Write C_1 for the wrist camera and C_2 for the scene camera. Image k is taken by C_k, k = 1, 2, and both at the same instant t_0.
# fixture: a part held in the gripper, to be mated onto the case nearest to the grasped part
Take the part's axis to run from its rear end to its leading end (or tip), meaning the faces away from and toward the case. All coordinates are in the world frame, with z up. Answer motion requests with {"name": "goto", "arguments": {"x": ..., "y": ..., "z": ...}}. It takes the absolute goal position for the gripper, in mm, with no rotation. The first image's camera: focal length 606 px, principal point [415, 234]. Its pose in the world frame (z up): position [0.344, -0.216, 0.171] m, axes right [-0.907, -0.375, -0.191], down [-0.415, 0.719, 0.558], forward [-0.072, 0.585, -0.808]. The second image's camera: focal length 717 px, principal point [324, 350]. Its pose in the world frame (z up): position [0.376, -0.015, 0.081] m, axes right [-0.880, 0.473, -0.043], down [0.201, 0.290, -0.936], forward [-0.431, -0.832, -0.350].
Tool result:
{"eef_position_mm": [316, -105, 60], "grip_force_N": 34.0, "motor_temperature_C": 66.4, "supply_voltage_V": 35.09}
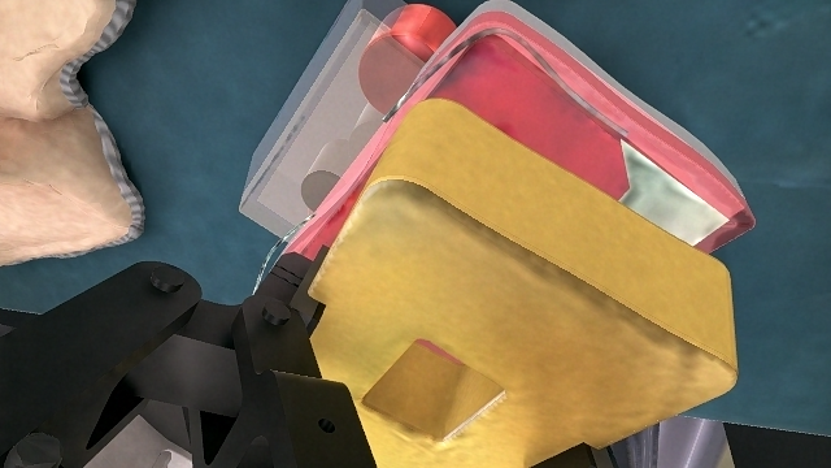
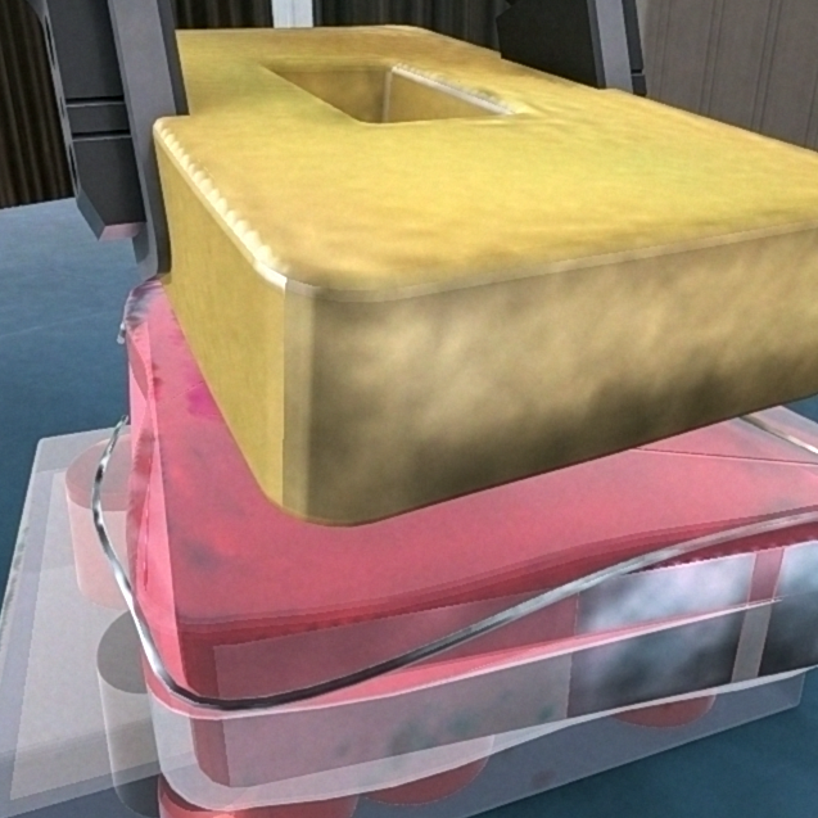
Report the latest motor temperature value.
66.4 C
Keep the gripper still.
{"name": "goto", "arguments": {"x": 316, "y": -105, "z": 60}}
